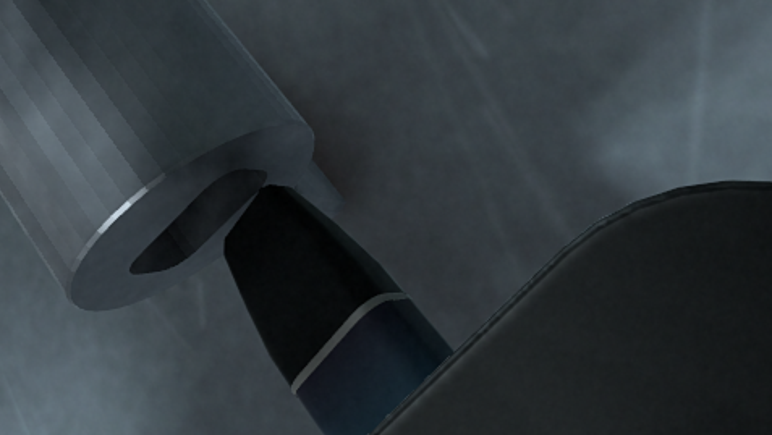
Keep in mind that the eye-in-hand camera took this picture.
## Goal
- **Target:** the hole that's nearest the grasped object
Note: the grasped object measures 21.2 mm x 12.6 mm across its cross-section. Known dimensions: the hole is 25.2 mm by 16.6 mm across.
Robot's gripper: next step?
Swing the grasped object's back end 13 degrees further from the camera, pivoting on its leading end. Twist it 7 degrees clockwise, as seen from its back end. Move the grasped object 7.4 mm to the left and 3.8 mm nearer to the camera. Then guide it straight in.
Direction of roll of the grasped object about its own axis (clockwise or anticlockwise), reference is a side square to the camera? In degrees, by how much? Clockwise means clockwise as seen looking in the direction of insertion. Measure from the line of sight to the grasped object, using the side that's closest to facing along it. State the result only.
anticlockwise, 30 degrees
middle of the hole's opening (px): (199, 223)
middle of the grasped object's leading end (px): (251, 214)
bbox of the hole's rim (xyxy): [129, 169, 267, 274]
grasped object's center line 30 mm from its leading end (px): (362, 360)
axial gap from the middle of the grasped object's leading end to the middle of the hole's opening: 2.7 mm
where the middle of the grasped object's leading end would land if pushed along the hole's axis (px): (241, 201)
